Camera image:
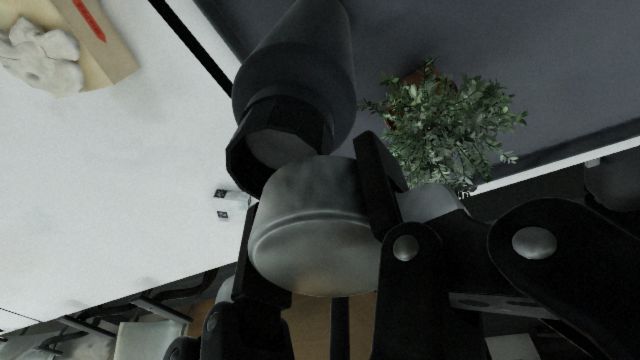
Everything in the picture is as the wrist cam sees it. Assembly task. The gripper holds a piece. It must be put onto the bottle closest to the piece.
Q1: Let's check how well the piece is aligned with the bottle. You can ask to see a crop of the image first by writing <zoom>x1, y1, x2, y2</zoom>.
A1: <zoom>220, 30, 550, 360</zoom>
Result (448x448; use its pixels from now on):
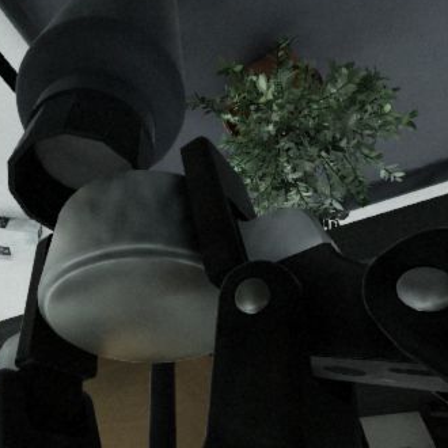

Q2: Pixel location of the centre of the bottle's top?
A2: [77, 190]

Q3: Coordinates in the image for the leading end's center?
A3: [146, 240]

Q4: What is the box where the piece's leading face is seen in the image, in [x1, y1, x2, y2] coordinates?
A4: [57, 169, 238, 291]

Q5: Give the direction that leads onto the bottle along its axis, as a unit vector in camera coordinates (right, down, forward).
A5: [0.07, -0.67, 0.74]

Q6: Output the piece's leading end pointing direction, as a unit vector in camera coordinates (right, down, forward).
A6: [0.05, -0.68, 0.73]

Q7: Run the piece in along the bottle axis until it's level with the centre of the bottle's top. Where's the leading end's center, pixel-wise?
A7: [148, 201]

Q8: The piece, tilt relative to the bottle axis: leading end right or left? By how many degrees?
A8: left, 1.4 degrees

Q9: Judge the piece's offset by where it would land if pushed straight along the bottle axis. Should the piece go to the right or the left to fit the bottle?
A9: It should go to the left.
